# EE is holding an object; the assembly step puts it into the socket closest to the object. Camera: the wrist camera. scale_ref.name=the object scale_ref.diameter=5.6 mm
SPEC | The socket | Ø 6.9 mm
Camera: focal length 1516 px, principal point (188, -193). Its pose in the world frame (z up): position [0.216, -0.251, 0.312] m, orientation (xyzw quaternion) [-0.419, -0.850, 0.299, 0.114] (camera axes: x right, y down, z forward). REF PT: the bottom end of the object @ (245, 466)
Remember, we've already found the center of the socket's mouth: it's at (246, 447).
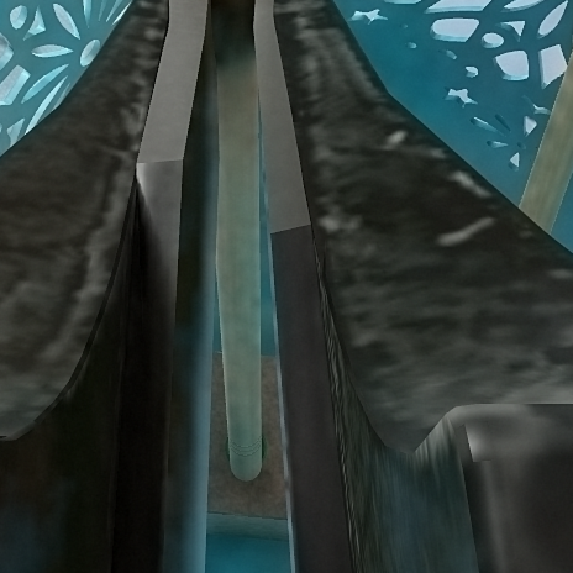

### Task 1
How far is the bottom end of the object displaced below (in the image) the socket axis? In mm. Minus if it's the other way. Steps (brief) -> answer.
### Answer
Leading end at (245, 466), socket at (246, 447)
Gap along the axis ≈ 1.3 mm
Pushed straight in, it lands at (246, 467)
Its miss has a component of 20.0 px down in the image
Scale that way ≈ 5.77 px/mm
Offset = 20.0 / 5.77 = 3.5 mm
Answer: +3.5

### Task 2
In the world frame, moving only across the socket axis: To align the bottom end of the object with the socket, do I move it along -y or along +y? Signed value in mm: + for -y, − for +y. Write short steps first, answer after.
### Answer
Move right ≈ 0.1 mm, along [-0.62, 0.78, 0.00]
Move down in the image ≈ -3.5 mm, along [0.78, 0.62, 0.00]
y: 0.1 × 0.78 + -3.5 × 0.62 = -2.1 mm
Answer: +2.1

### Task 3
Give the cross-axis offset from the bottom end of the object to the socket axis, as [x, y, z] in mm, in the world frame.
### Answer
[-2.8, -2.1, 0.0]

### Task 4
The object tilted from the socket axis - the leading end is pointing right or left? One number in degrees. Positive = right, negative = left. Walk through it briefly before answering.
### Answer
Leading end at (245, 466)
50 mm back along its center line: (242, 382)
If it were straight, that would be at (237, 382)
The difference has a component of 5.2 px right
At about 6.43 px/mm, that's 5.2 / 6.43 = 0.8 mm
Its back end leans asin(0.8 / 50) = 1° that way, so its leading end points left
Answer: -1

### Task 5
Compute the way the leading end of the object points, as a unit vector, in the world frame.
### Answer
[0.01, -0.01, -1.00]

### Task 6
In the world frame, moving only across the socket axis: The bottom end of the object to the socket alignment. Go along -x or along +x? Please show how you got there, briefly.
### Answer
Move right ≈ 0.1 mm, along [-0.62, 0.78, 0.00]
Move down in the image ≈ -3.5 mm, along [0.78, 0.62, 0.00]
x: 0.1 × -0.62 + -3.5 × 0.78 = -2.8 mm
Answer: -x

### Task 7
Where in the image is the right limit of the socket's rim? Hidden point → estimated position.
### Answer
(265, 447)

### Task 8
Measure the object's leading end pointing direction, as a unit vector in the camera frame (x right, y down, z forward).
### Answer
[0.04, 0.60, 0.80]

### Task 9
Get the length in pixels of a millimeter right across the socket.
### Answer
5.4

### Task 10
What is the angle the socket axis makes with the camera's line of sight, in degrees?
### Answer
14

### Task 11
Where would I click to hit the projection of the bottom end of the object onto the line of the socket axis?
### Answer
(245, 445)

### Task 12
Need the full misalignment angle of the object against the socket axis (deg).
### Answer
1

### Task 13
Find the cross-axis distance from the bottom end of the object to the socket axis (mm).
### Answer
3.5
